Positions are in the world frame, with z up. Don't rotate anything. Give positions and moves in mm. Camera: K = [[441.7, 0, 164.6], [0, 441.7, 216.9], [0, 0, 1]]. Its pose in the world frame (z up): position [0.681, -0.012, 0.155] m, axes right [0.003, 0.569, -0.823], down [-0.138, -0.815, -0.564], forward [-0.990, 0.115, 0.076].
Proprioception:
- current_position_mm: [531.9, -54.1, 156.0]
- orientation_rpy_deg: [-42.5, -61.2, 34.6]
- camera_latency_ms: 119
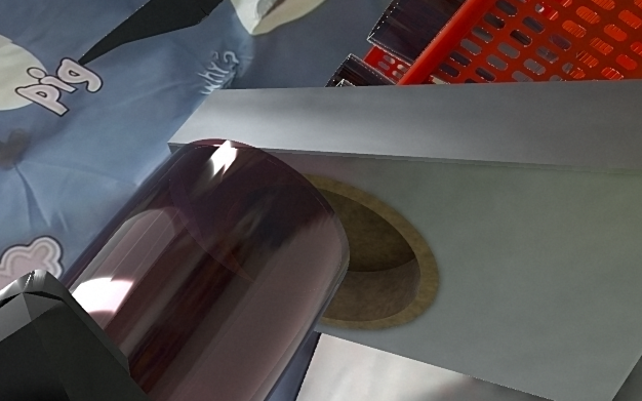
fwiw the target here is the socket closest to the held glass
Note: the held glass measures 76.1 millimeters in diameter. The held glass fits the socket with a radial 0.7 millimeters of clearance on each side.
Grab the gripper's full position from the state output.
[531.9, -54.1, 156.0]

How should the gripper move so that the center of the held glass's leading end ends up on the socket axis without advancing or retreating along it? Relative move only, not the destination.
[-10.3, -5.2, -31.1]
